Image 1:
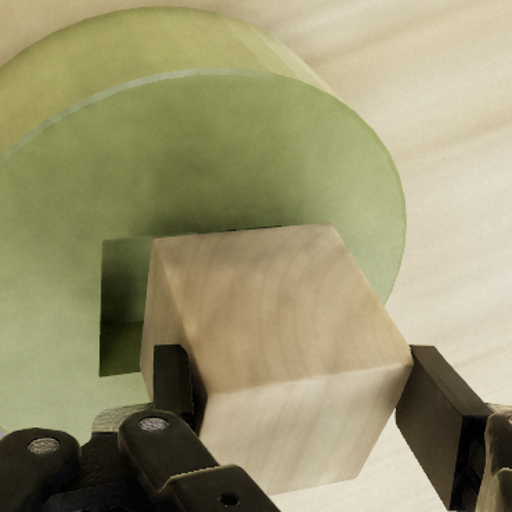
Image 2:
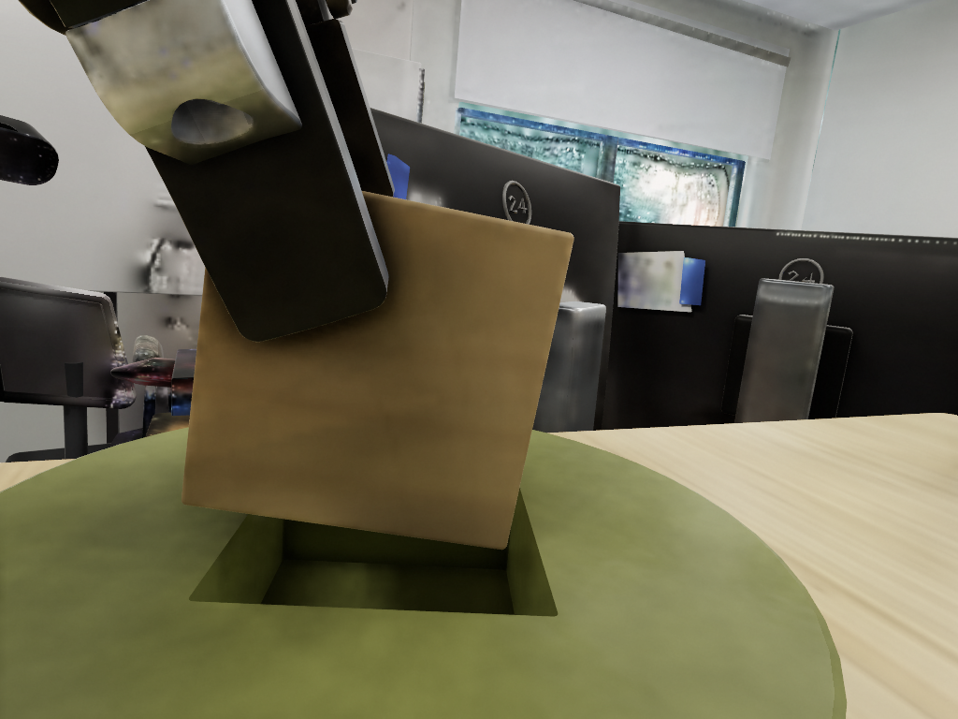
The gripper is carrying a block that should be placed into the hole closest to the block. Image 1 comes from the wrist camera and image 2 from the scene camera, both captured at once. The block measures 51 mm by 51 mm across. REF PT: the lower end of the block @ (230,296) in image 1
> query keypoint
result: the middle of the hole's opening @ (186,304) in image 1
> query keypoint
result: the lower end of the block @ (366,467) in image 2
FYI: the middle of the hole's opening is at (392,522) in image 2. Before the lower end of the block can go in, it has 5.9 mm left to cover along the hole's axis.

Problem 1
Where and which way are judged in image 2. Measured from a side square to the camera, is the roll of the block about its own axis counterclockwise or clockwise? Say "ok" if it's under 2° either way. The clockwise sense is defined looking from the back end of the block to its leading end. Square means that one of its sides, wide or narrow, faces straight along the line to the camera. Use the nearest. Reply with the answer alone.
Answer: clockwise
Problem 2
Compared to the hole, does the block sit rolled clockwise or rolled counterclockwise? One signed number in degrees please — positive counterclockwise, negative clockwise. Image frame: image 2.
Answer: 1
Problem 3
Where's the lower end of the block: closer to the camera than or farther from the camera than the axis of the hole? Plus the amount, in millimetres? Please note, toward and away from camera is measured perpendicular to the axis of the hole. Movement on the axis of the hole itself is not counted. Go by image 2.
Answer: farther, 11.3 mm
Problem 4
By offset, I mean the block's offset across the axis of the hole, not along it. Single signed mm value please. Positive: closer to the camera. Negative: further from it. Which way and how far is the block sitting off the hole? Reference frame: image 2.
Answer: -11.3
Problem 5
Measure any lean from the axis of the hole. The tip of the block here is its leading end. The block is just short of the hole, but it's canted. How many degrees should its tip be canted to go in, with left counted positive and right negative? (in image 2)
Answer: -6°
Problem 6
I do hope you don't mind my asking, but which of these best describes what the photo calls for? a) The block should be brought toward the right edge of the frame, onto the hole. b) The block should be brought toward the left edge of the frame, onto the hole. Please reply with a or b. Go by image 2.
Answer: a
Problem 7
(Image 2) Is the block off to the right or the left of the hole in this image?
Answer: The left
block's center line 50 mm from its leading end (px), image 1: (292,440)
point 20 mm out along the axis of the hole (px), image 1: (206,350)
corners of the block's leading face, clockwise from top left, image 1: (151,237), (332,220), (291,343), (138,364)
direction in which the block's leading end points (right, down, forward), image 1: [-0.27, -0.71, 0.65]
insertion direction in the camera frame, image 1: [-0.28, -0.63, 0.72]
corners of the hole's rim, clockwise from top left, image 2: (285,461), (516,475), (559,616), (186,601)
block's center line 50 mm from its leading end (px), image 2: (408,212)
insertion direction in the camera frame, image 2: [-0.09, 0.98, 0.19]
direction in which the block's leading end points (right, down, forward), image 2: [-0.19, 0.96, 0.19]
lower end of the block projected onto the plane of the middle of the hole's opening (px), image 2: (364,495)
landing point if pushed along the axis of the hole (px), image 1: (223,284)
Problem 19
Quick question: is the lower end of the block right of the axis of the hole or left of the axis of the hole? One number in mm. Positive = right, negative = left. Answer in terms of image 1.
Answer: 12.6
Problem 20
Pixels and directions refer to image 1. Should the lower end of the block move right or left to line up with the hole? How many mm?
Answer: left, 12.6 mm
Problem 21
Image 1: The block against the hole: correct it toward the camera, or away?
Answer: away
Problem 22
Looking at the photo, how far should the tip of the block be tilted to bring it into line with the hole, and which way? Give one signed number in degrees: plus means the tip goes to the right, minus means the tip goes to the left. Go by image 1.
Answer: -3°
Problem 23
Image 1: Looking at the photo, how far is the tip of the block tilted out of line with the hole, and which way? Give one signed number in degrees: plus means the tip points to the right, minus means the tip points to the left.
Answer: 3°
